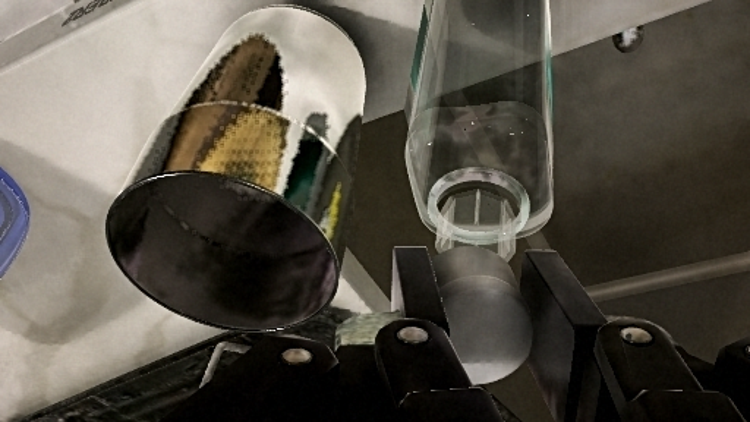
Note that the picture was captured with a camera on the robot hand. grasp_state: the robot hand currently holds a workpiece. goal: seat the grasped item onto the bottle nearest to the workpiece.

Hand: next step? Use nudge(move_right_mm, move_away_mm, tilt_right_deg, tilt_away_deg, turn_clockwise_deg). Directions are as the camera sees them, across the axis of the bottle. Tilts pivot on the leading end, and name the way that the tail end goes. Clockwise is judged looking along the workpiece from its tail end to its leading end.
nudge(1.7, -2.8, -12, 20, 0)
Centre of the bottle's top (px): (474, 249)
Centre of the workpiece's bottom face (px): (464, 291)
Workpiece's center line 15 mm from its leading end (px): (475, 329)
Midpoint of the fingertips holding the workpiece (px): (468, 287)
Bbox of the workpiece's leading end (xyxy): [412, 245, 515, 334]
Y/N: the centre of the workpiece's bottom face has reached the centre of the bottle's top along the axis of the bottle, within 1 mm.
No
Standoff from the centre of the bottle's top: 10 mm
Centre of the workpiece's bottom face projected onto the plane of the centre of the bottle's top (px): (467, 257)
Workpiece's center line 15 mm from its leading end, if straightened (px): (459, 346)
